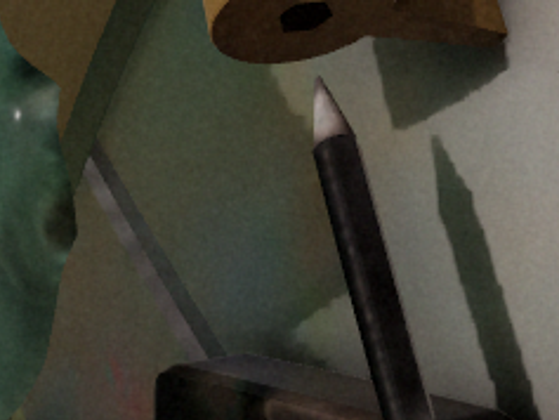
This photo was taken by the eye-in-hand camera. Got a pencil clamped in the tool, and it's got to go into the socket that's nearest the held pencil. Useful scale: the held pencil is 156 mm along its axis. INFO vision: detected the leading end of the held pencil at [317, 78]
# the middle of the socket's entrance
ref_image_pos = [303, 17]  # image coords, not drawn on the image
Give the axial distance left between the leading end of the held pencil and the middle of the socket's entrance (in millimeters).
6 mm
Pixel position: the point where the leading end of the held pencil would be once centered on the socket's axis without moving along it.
[311, 49]
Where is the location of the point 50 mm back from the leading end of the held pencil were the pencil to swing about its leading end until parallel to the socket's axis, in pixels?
[395, 387]
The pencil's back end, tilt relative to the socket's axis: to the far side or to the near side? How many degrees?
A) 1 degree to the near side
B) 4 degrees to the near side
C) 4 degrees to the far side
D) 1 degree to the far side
B
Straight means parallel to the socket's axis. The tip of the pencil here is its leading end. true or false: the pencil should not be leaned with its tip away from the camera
true
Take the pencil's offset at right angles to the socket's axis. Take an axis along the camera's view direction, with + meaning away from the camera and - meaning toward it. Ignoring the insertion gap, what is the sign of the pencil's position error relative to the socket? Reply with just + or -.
+
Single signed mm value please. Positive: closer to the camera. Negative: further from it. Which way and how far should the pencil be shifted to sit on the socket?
9
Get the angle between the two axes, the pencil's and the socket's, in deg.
4 degrees
